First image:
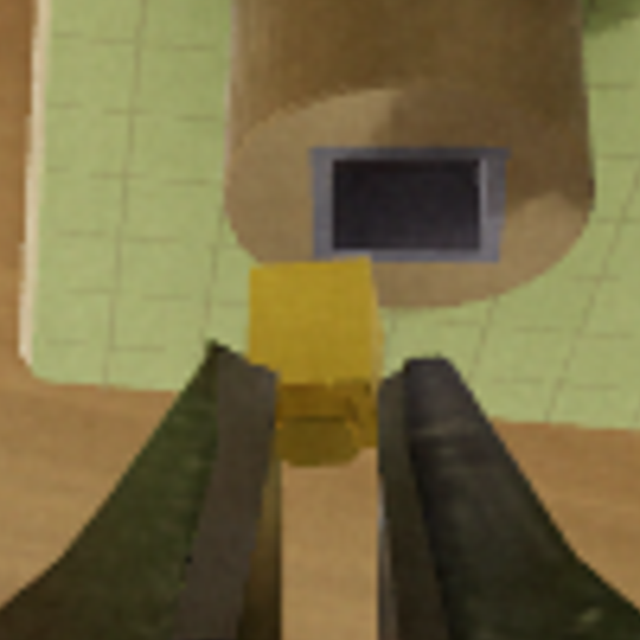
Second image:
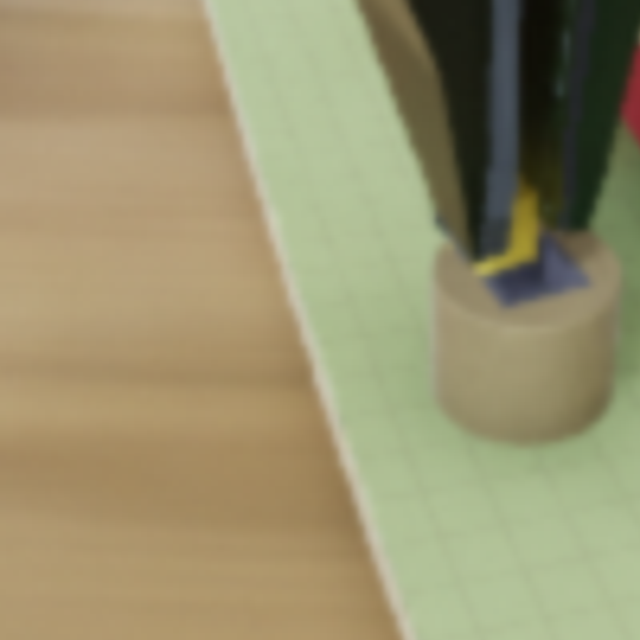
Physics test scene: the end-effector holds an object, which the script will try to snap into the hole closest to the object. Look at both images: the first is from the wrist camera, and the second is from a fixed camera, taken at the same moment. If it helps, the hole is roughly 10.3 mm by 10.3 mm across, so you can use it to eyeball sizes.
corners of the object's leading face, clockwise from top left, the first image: x=249, y=266, x=368, y=257, x=382, y=327, x=267, y=335
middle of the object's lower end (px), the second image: x=492, y=250
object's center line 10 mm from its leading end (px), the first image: x=315, y=425
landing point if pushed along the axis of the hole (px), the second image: x=491, y=288
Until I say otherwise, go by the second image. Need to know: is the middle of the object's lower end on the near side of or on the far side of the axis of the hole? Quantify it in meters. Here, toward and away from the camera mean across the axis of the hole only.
0.0045 m to the near side
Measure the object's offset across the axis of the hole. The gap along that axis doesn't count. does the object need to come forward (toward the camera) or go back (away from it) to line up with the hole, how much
back, 4.5 mm
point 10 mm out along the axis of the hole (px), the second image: x=530, y=206
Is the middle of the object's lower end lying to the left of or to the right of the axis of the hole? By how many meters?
0.0045 m left
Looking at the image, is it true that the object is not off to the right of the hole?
Yes
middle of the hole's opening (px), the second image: x=527, y=268
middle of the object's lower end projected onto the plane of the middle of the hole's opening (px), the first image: x=317, y=224
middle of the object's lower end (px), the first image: x=316, y=297
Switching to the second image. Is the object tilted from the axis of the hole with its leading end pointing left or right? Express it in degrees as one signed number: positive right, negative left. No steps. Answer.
0
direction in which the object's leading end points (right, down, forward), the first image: [0.02, -0.76, 0.65]
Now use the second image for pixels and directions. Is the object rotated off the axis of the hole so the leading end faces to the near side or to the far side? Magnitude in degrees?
1° to the near side
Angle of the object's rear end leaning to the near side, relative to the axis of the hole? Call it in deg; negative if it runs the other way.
-1
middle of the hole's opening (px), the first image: x=407, y=206
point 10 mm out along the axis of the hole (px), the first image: x=409, y=329
